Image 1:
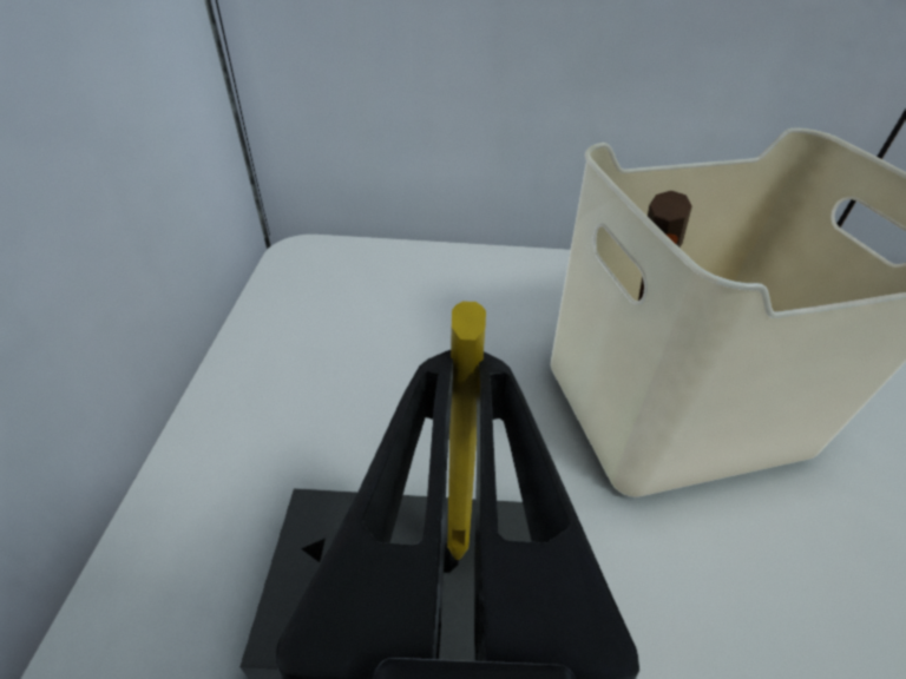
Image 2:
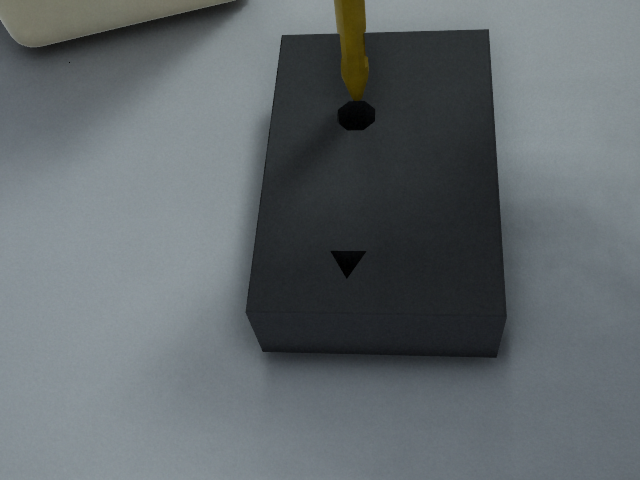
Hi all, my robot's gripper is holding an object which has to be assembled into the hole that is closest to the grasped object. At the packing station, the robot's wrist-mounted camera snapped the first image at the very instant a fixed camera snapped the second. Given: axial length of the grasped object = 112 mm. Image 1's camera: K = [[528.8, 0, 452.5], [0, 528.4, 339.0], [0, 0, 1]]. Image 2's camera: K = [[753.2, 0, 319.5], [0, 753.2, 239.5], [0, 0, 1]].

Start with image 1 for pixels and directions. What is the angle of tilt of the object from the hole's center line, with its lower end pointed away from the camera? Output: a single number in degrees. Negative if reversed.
1

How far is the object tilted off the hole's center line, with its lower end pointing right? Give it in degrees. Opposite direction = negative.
1

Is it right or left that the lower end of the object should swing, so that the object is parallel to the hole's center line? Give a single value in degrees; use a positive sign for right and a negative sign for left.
-1

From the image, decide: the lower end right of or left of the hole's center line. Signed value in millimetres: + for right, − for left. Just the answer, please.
4.7

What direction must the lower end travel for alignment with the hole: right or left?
Left
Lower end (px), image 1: [457, 556]
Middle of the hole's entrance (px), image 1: [444, 557]
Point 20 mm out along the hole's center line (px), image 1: [445, 529]
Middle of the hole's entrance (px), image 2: [356, 115]
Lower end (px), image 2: [357, 97]
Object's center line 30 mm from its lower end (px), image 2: [350, 15]
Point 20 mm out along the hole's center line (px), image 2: [351, 63]
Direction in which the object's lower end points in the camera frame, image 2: [0.10, 0.50, 0.86]
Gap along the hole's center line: 1.9 mm
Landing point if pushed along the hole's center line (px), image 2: [357, 102]
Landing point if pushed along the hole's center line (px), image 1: [457, 559]
